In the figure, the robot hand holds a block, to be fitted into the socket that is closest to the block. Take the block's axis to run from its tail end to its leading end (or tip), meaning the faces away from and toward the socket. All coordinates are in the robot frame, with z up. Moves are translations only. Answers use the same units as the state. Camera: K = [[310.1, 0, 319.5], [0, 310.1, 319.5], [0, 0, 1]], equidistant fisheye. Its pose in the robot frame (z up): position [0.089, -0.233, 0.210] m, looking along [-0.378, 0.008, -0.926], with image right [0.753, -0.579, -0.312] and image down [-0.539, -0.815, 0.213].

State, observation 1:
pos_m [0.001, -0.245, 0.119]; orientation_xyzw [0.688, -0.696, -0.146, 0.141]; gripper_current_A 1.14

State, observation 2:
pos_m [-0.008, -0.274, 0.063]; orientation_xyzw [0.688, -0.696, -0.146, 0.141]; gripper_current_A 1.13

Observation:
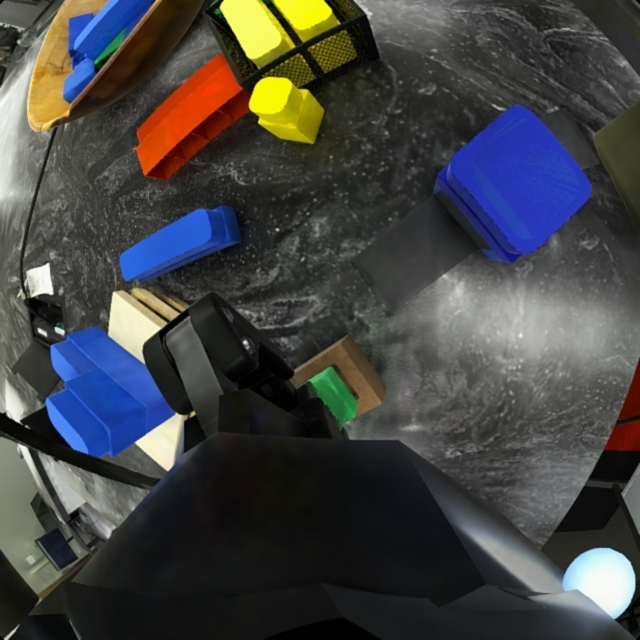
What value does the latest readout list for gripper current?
1.13 A
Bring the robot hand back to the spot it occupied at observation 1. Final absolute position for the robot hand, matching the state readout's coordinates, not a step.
[0.001, -0.245, 0.119]
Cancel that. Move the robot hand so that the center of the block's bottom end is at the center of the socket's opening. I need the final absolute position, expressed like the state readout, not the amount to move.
[-0.017, -0.278, 0.034]
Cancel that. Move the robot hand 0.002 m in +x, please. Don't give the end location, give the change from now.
[0.002, 0.000, 0.000]
